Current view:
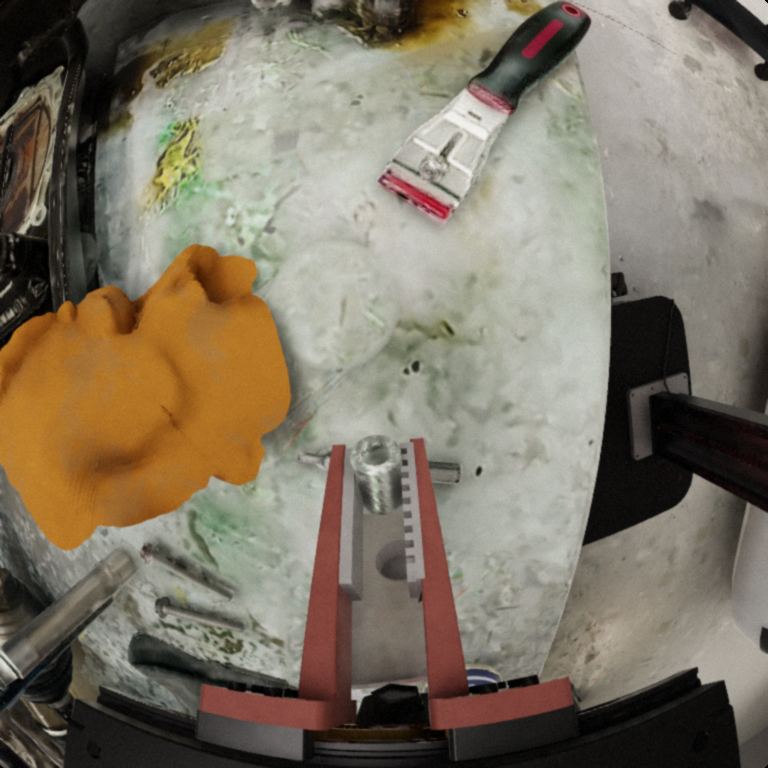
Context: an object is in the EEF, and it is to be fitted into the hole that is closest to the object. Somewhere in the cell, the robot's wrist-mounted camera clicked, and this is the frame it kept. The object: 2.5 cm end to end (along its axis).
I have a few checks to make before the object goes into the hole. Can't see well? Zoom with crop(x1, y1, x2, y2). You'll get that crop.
crop(250, 410, 480, 640)
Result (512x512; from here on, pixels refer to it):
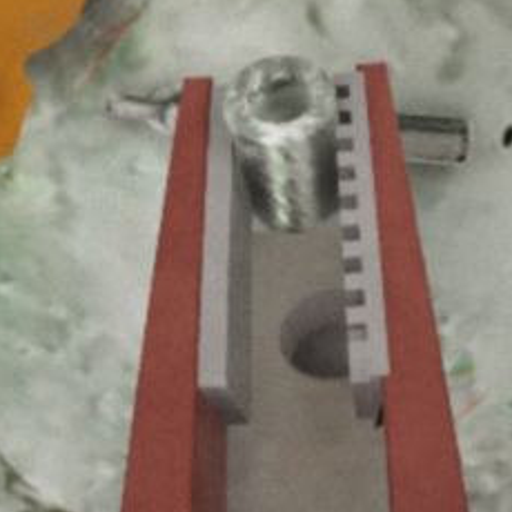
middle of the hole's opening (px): [331, 335]
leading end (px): [299, 197]
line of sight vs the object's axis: 29°
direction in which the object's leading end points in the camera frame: [0.10, 0.72, 0.69]
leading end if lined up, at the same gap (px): [309, 233]
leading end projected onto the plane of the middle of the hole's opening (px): [323, 305]

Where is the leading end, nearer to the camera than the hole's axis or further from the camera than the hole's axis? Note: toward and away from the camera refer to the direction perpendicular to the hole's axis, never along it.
further

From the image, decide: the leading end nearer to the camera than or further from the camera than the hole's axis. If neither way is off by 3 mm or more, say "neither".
further

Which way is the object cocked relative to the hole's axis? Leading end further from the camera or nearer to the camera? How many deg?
further, 5°

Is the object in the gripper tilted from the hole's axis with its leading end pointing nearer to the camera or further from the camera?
further
